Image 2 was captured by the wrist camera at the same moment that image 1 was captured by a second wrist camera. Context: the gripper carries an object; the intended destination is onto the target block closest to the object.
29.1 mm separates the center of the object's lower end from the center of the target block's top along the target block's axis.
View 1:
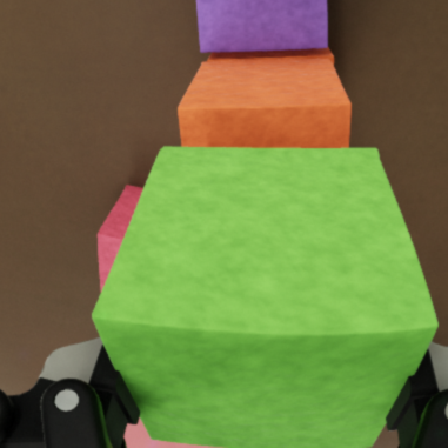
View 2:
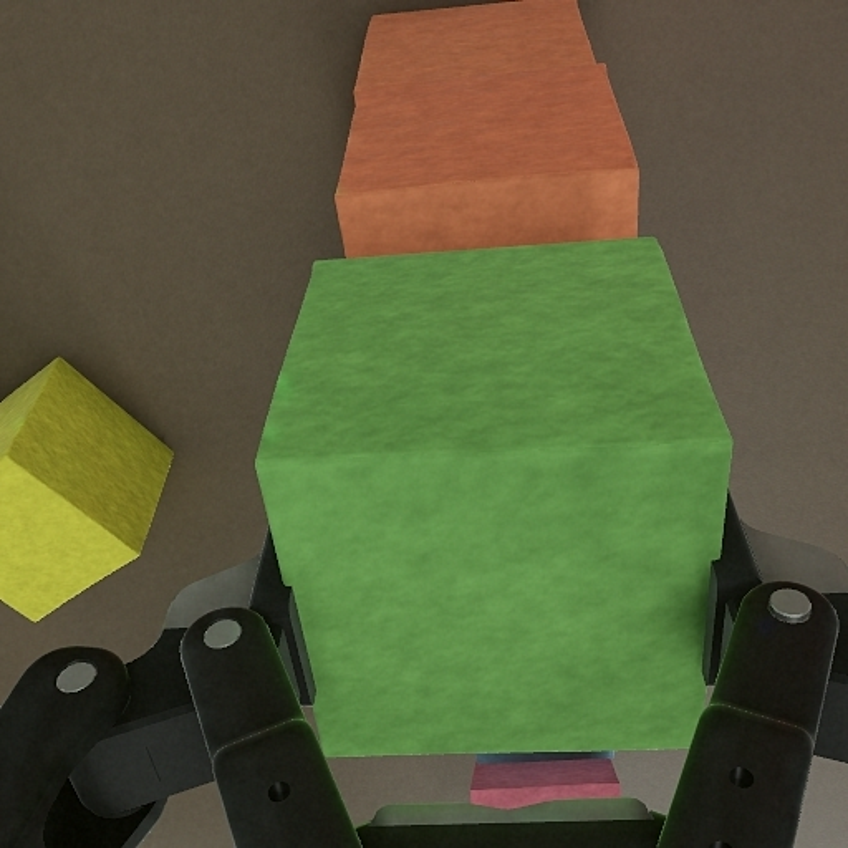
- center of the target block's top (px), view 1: (266, 183)
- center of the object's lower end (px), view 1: (269, 229)
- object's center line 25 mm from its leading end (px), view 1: (267, 288)
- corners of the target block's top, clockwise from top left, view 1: (175, 107), (352, 102), (342, 244), (192, 247)
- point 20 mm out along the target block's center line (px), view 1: (265, 213)
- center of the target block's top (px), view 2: (494, 310)
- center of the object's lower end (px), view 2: (491, 390)
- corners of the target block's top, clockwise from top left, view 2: (330, 192), (641, 164), (635, 410), (376, 427)
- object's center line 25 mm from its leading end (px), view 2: (494, 467)
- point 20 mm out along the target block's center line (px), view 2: (496, 363)
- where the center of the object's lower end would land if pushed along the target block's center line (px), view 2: (489, 310)
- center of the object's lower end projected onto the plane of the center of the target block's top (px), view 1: (269, 183)
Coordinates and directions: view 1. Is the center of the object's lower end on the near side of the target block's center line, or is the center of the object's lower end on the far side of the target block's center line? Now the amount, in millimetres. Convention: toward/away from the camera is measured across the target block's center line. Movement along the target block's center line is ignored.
far side, 0.1 mm
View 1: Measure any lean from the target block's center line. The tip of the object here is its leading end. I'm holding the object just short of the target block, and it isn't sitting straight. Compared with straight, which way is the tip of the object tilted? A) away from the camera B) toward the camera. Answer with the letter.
B
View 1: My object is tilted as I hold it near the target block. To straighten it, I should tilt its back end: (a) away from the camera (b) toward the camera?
b
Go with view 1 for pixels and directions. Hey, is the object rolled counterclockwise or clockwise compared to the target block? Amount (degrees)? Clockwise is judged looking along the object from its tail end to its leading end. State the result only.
clockwise, 1°
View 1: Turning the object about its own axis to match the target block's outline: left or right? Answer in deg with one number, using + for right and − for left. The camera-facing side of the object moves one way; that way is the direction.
-1
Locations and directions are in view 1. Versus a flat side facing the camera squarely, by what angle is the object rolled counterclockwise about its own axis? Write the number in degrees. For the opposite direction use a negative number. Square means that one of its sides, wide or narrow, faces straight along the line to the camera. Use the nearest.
1
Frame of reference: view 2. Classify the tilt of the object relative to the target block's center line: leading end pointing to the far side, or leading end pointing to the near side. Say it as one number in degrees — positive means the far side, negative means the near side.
4
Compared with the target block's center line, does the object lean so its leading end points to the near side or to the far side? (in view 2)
far side
